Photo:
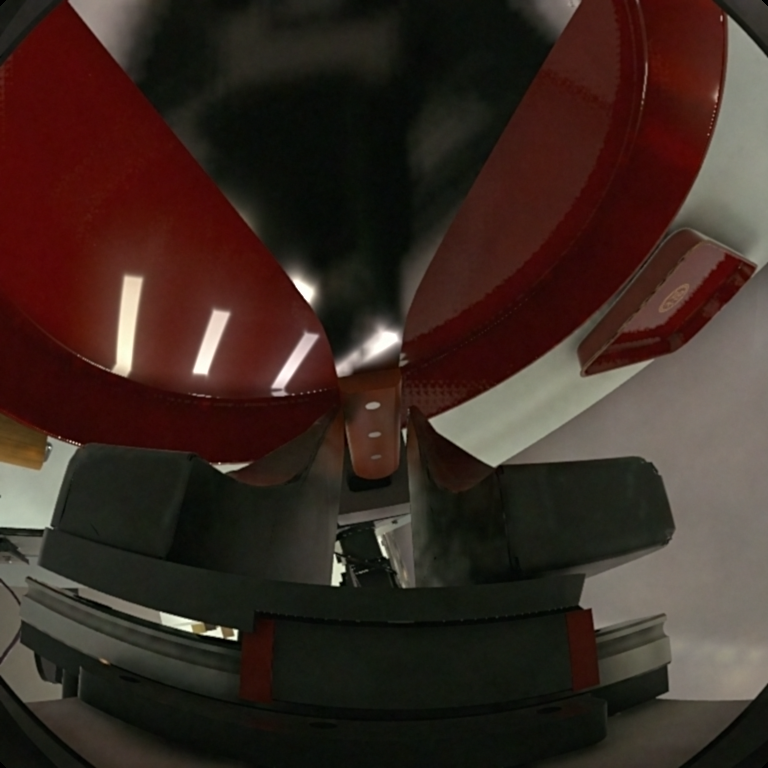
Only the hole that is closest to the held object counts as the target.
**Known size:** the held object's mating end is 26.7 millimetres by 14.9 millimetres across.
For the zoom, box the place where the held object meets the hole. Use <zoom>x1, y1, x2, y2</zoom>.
<zoom>320, 400, 430, 510</zoom>
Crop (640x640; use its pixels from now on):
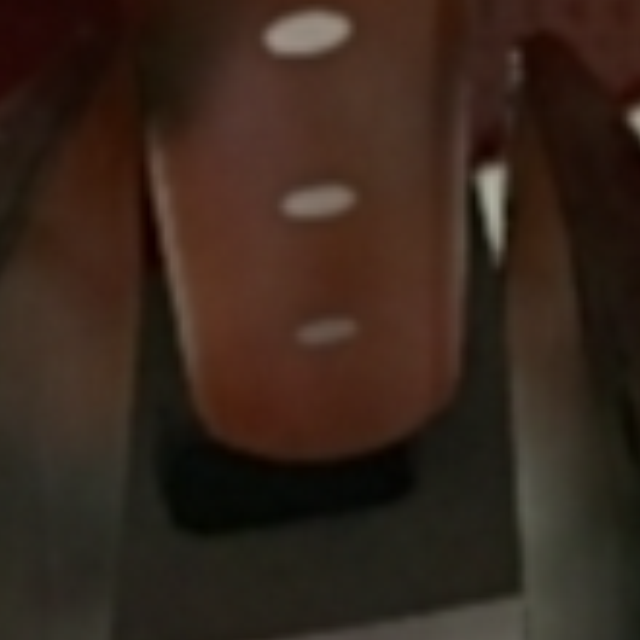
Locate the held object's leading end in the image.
(325, 390)
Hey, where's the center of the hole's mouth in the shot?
(285, 445)
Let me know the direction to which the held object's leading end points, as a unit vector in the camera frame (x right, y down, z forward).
[0.00, 0.49, 0.87]
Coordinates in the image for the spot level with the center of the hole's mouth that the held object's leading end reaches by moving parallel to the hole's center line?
(326, 412)
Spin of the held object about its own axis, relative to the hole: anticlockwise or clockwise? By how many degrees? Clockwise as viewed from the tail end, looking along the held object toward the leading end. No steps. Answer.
clockwise, 2°
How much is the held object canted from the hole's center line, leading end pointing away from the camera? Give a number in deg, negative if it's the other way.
0
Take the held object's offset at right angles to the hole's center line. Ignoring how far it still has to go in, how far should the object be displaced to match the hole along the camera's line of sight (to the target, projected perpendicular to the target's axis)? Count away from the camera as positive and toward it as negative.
-3.4 mm
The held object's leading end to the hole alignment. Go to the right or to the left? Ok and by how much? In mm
left, 4.7 mm
